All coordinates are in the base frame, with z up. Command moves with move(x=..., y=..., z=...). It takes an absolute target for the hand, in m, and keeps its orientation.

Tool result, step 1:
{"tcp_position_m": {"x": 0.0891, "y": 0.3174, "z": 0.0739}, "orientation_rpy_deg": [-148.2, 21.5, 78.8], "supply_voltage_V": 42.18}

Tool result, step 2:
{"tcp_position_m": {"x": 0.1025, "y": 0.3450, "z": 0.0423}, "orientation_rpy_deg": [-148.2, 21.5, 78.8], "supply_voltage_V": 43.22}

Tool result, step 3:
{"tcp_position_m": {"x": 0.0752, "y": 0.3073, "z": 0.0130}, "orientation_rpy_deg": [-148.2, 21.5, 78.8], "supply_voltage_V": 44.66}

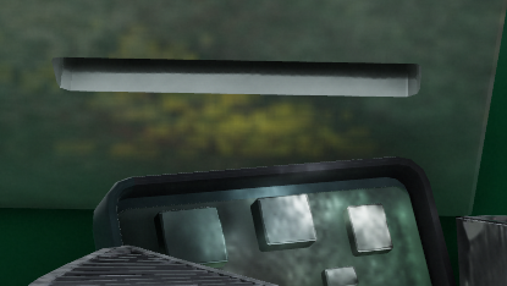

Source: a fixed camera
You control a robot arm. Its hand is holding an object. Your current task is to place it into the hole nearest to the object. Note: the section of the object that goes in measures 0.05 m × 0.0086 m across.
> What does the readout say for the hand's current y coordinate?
0.3073

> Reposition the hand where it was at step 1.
move(x=0.0891, y=0.3174, z=0.0739)

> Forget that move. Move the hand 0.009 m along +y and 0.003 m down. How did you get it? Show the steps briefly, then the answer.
Now at {"x": 0.0752, "y": 0.3073, "z": 0.0130}
Move by {"x": 0.0000, "y": 0.0090, "z": -0.0030}
x: 0.0752 + 0.0000 = 0.0752
y: 0.3073 + 0.0090 = 0.3163
z: 0.0130 - 0.0030 = 0.0100
Answer: move(x=0.0752, y=0.3163, z=0.0100)
